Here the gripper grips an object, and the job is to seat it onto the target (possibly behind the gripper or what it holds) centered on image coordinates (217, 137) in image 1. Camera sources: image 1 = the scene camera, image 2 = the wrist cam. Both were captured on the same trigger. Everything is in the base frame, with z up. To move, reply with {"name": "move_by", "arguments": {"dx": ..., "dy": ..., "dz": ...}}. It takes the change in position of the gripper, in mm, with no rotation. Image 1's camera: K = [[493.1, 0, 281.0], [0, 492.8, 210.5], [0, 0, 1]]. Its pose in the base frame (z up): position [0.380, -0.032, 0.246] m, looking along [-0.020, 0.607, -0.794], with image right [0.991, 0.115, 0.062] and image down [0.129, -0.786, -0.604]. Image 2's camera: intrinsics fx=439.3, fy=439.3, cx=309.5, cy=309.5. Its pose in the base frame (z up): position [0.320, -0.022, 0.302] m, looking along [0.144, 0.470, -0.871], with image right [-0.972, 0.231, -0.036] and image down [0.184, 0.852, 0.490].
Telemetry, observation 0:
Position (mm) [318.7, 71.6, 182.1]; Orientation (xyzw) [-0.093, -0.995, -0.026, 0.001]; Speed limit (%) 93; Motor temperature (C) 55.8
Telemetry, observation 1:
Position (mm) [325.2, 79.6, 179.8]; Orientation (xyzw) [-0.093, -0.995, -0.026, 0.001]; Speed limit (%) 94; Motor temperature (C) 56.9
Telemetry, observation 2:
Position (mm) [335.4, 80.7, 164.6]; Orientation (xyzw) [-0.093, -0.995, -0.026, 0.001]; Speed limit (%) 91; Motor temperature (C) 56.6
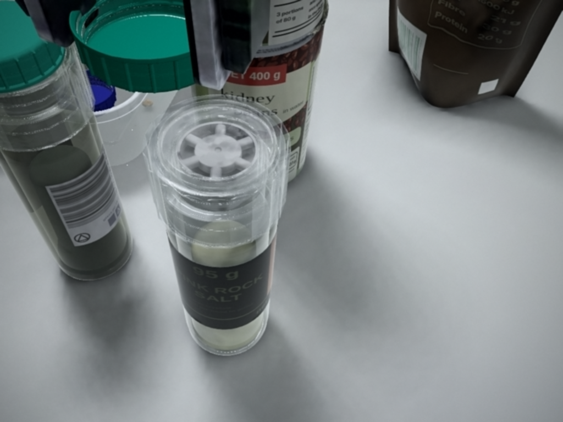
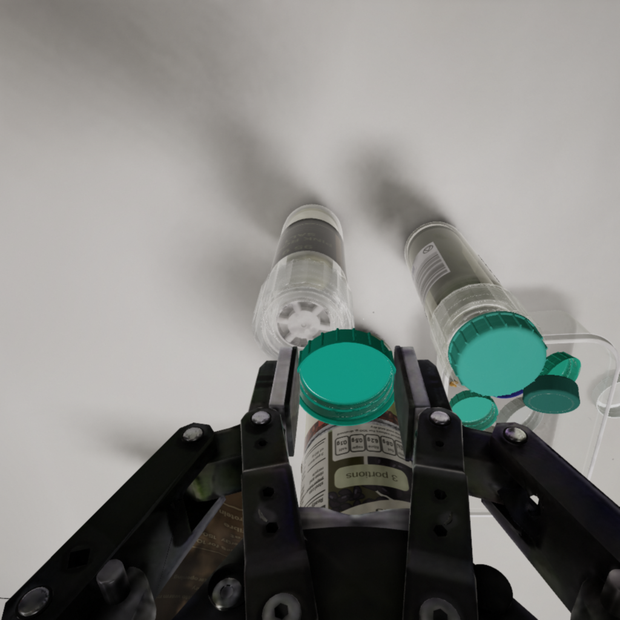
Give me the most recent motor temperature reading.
56.6 C
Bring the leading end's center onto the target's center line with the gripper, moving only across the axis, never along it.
{"name": "move_by", "arguments": {"dx": 17.5, "dy": -4.6, "dz": 0.0}}
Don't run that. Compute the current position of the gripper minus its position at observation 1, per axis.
[10.2, 1.1, -15.2]
